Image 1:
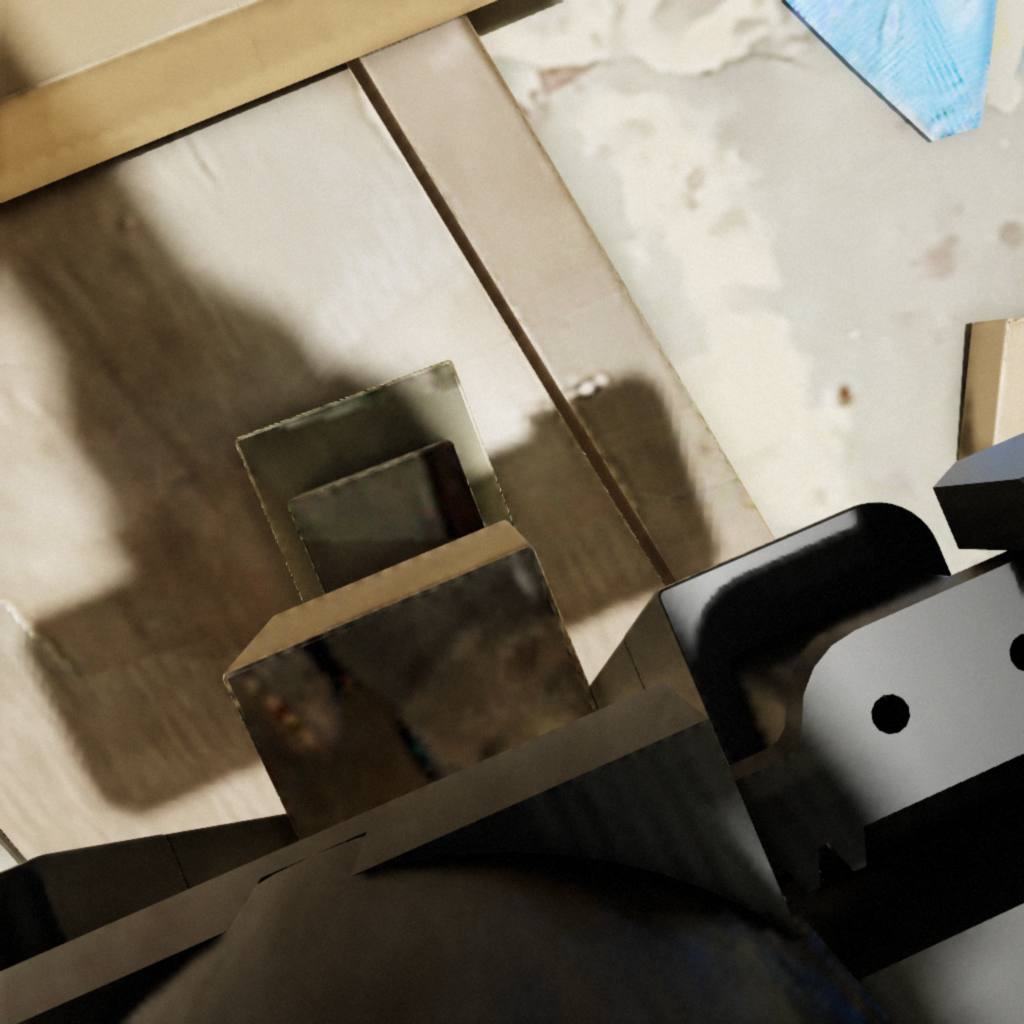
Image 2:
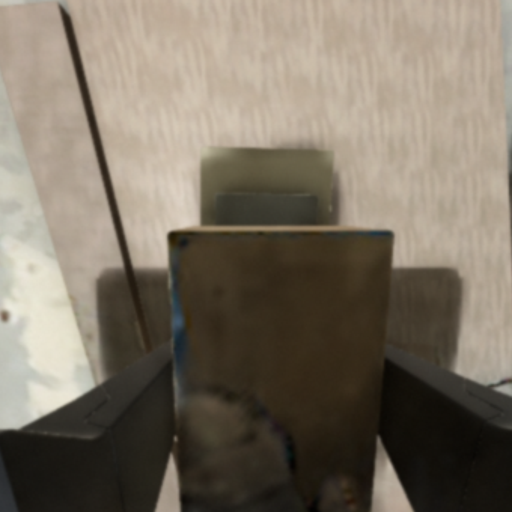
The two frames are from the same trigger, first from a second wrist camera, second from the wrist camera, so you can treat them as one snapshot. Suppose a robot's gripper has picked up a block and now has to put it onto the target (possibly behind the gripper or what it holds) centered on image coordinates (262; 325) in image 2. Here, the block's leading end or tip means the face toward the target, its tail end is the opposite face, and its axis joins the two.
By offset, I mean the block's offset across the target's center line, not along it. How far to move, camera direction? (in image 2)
3.0 mm away from the camera.
